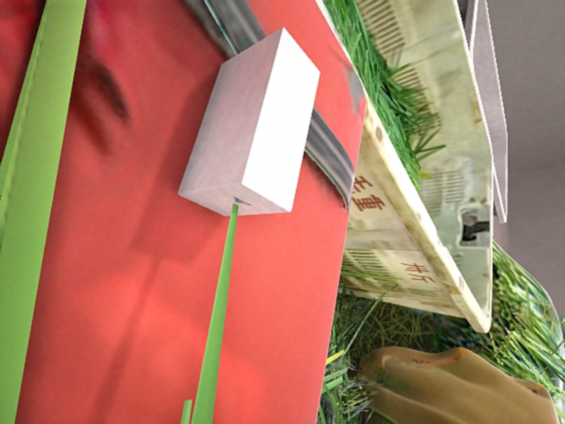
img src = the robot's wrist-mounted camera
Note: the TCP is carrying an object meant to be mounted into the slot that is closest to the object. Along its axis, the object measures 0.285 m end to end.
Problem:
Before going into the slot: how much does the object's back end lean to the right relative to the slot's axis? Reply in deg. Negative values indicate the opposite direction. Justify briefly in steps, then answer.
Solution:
Leading end at x=235, y=204
30 mm back along its center line: x=214, y=332
If it were straight, that would be at x=201, y=329
The difference has a component of 13.0 px to the right
At about 4.65 px/mm, that's 13.0 / 4.65 = 2.8 mm
Its back end leans asin(2.8 / 30) = 5° that way, so its leading end points to the left
Answer: +5

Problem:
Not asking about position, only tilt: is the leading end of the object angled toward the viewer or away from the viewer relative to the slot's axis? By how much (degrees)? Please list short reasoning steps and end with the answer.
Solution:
If it were straight, the object would be seen about 73° from end-on
It's seen about 67° from end-on
Its back end leans 73 - 67 = 6° toward the viewer, so its leading end points away from the viewer
Answer: 6 degrees away

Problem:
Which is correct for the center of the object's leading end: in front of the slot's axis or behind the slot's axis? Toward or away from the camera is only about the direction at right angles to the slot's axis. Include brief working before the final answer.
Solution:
Leading end at x=235, y=204, slot at x=238, y=201
Gap along the axis ≈ 2.2 mm
Pushed straight in, it lands at x=237, y=196
Its miss has a component of 4.2 px toward the viewer
Scale that way ≈ 1.18 px/mm
Offset = 4.2 / 1.18 = 3.6 mm
Answer: In front

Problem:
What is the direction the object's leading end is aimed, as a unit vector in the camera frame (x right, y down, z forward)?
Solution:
[0.09, -0.92, 0.38]

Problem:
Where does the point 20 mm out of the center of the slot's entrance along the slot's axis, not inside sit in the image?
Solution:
x=218, y=276
